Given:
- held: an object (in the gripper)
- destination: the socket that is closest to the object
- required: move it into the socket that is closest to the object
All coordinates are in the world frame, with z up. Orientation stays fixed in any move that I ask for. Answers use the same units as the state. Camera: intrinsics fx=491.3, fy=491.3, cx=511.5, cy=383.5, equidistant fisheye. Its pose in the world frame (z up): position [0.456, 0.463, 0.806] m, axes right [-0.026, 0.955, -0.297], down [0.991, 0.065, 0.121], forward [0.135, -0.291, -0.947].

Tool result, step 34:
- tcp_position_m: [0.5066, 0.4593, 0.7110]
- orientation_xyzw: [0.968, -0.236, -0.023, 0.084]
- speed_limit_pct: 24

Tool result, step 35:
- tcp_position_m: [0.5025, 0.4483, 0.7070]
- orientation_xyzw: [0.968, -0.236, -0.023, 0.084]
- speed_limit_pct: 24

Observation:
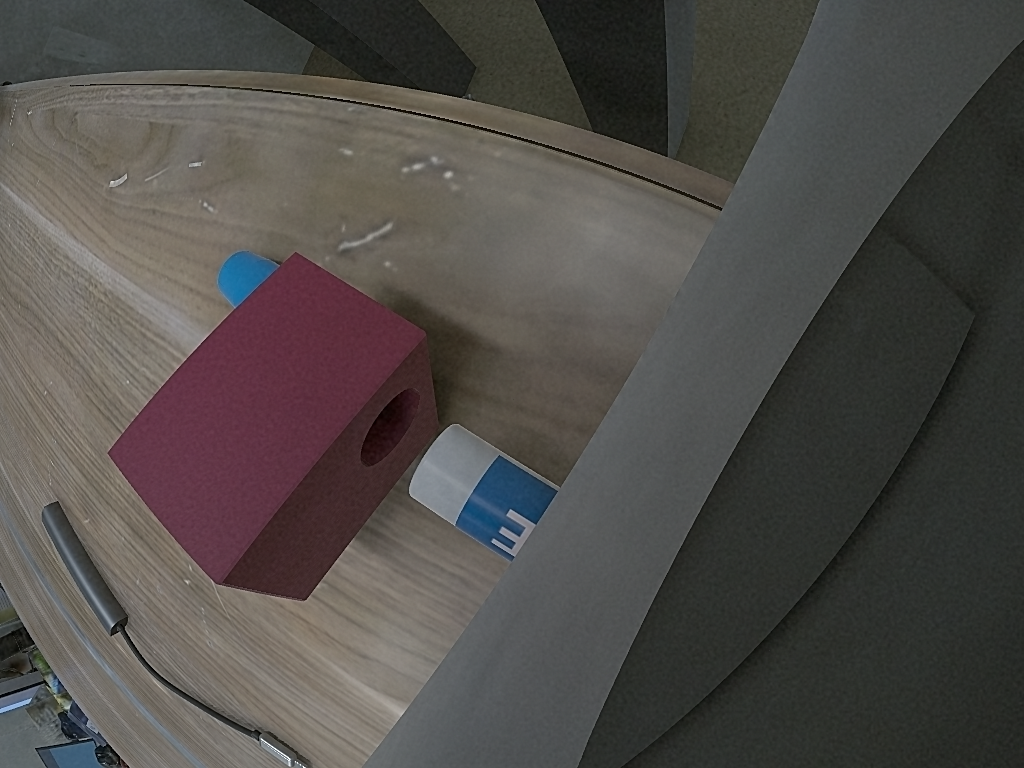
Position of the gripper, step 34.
[0.5066, 0.4593, 0.7110]
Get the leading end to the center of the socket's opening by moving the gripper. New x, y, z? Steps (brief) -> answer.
Now at [0.5025, 0.4483, 0.7070]
Move by [-0.0054, -0.0113, -0.0015]
x: 0.5025 - 0.0054 = 0.4971
y: 0.4483 - 0.0113 = 0.4370
z: 0.7070 - 0.0015 = 0.7055
Final answer: [0.4971, 0.4370, 0.7055]
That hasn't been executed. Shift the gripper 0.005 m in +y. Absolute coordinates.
[0.5025, 0.4533, 0.7070]
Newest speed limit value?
24%
